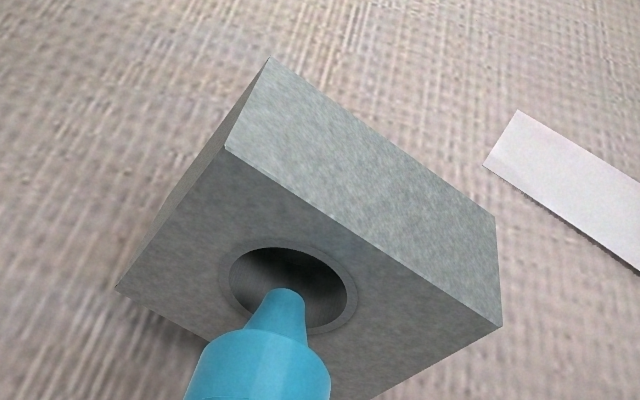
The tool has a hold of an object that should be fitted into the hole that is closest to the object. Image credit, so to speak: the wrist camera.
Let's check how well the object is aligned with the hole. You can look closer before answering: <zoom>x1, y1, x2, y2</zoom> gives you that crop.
<zoom>130, 140, 390, 400</zoom>
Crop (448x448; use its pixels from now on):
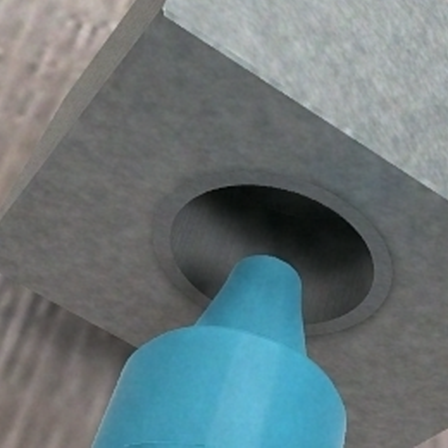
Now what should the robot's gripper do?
Swing the object's back end 5 degrees to the far side, pivoting on its leading end. Shift the object 1.9 mm to the far side. Then slide it straight in.
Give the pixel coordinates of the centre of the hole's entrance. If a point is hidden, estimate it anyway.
(270, 259)
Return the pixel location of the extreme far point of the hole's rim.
(253, 319)
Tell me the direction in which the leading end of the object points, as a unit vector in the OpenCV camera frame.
[0.15, -0.59, 0.80]
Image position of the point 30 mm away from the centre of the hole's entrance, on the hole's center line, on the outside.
(226, 414)
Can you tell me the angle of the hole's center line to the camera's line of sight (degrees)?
51 degrees
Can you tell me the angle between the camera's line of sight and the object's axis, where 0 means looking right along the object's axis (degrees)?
48 degrees
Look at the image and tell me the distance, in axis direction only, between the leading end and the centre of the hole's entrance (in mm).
5.2 mm
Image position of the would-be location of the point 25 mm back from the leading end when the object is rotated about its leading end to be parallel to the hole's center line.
(229, 409)
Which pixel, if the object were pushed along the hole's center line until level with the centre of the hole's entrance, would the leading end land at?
(274, 252)
